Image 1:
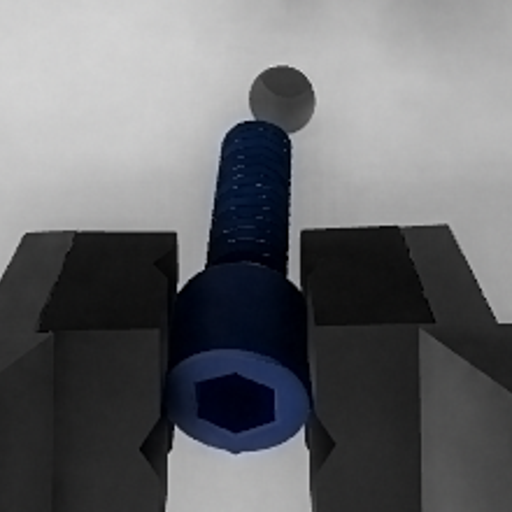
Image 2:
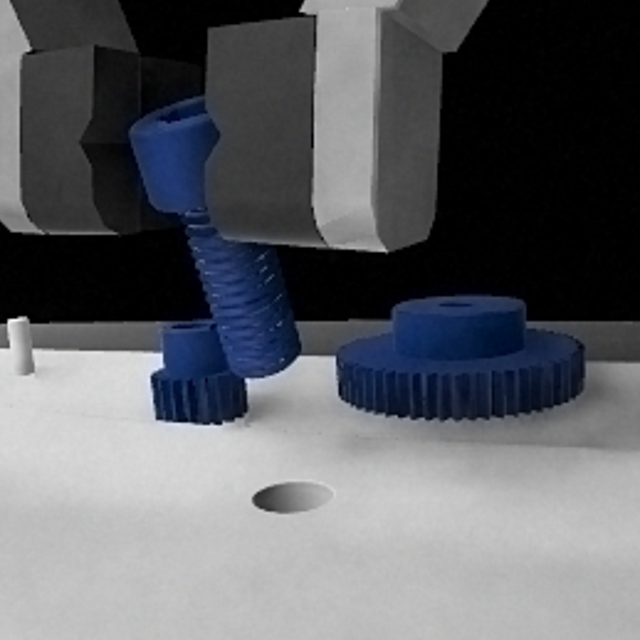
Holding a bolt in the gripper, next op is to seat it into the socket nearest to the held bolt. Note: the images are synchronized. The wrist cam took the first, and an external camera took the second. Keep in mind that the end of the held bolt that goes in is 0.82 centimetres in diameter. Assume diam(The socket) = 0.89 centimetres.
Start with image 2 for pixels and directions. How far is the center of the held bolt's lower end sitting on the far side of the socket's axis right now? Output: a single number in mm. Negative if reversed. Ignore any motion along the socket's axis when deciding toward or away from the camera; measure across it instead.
1.3
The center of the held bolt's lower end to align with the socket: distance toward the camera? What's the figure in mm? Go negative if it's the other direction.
1.3
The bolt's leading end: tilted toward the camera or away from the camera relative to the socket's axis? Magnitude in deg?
21° away
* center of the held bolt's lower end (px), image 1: [257, 144]
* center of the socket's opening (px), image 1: [282, 99]
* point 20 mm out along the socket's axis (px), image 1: [272, 162]
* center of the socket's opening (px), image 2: [293, 495]
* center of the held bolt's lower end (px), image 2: [265, 356]
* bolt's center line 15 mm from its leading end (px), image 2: [228, 232]
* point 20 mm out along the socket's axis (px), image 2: [278, 320]
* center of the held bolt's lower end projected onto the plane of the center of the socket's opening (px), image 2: [278, 492]
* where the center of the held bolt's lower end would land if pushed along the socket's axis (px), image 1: [267, 96]
